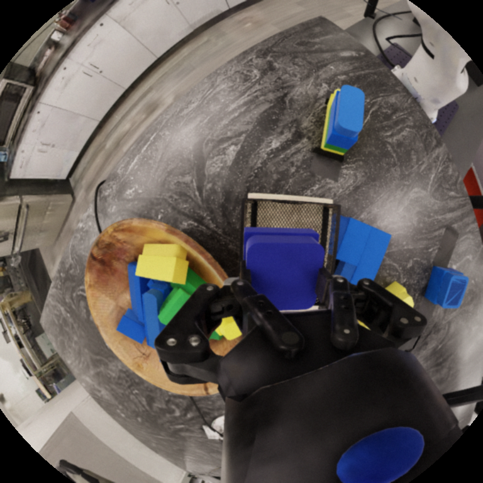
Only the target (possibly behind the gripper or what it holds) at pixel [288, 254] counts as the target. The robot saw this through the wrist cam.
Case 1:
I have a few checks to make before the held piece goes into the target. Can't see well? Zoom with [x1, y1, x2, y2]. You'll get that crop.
[210, 170, 400, 360]
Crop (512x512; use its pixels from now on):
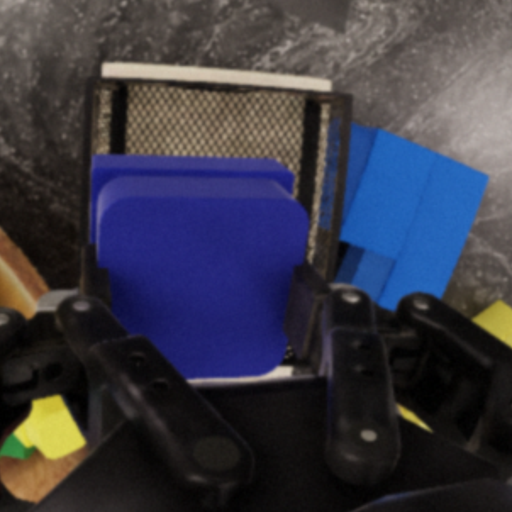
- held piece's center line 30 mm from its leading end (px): (195, 283)
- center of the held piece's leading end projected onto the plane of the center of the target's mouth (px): (182, 235)

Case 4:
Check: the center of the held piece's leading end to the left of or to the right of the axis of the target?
left

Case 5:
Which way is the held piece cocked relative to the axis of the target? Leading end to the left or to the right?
left

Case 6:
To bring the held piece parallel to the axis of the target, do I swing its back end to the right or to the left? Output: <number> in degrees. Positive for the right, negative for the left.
-12

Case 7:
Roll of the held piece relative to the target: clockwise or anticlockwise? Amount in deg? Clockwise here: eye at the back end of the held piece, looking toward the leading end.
anticlockwise, 1°
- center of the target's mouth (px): (210, 229)

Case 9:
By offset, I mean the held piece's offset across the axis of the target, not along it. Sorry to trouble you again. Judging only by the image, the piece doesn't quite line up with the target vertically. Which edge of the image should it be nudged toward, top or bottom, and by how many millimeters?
Top, 2.8 mm

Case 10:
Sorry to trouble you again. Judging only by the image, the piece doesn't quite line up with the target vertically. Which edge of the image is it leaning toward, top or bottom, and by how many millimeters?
Bottom, 2.8 mm
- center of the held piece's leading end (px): (180, 244)

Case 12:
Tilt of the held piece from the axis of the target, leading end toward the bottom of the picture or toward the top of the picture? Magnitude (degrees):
up, 9°

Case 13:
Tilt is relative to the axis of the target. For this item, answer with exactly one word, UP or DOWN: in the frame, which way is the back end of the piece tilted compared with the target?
DOWN

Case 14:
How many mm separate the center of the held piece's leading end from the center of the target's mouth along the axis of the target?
Hard to tell when looking along the axis: roughly 0 to 19 mm. A look from the side would settle it.
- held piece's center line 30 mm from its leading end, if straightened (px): (175, 268)
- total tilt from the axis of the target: 15°
